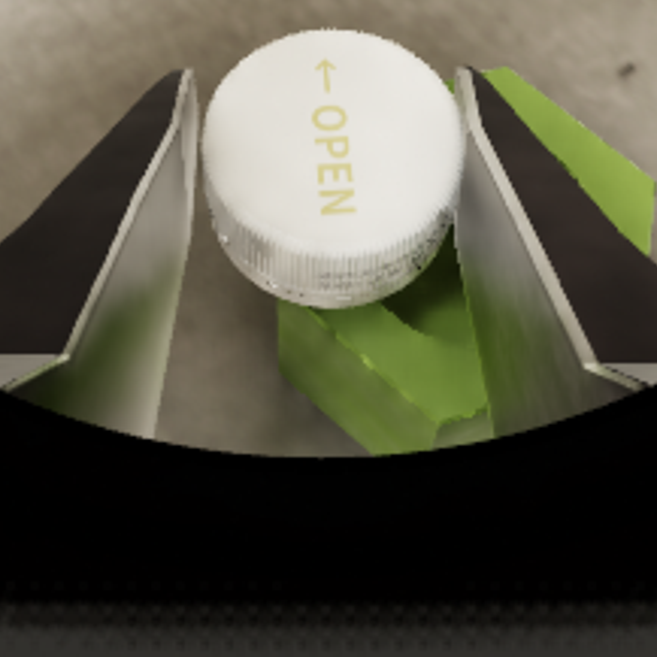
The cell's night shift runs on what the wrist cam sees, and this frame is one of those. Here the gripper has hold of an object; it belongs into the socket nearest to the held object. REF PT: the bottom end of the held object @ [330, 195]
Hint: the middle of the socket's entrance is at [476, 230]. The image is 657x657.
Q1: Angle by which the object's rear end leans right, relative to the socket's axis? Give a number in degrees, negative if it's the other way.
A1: 0

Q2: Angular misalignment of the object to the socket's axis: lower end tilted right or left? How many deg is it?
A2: 0°

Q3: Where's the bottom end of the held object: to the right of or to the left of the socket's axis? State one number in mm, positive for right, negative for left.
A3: -18.5

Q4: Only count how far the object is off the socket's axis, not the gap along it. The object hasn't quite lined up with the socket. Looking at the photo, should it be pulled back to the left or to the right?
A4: It should be pulled back to the right.

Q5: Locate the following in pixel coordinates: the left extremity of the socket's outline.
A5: [353, 205]

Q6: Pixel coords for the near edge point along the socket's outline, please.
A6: [456, 345]

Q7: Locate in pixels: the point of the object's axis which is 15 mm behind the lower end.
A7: [334, 134]

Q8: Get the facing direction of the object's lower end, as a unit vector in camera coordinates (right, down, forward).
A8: [-0.10, 0.45, 0.89]

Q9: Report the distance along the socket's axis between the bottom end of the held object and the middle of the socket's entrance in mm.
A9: 2.3 mm

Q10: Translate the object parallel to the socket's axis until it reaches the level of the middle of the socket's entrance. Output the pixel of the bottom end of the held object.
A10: [330, 204]

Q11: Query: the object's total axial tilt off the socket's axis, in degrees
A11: 1°
